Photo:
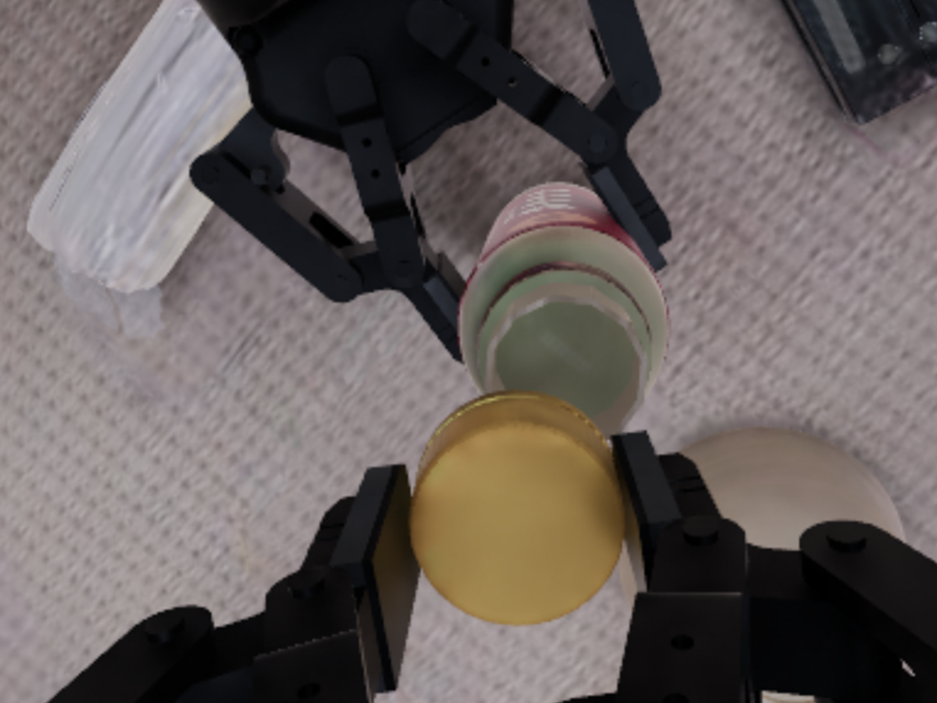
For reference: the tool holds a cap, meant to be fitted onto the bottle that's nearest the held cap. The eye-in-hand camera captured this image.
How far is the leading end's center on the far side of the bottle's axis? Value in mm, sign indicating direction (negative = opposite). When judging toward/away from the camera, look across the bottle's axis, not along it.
19.3
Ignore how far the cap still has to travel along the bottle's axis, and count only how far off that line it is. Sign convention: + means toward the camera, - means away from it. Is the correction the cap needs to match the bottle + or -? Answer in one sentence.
The correction is +.
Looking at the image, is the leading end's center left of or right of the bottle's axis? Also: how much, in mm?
Left, 9.5 mm
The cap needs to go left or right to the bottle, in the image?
Right
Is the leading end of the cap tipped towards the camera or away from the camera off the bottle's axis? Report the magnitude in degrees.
Away, 0.6 degrees
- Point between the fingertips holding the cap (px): [515, 509]
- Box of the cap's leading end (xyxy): [416, 389, 618, 580]
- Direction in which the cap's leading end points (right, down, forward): [0.01, -0.14, 0.99]
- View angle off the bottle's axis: 17.8 degrees
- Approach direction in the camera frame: [0.04, -0.15, 0.99]
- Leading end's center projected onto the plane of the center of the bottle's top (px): [519, 462]
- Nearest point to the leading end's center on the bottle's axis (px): [567, 393]
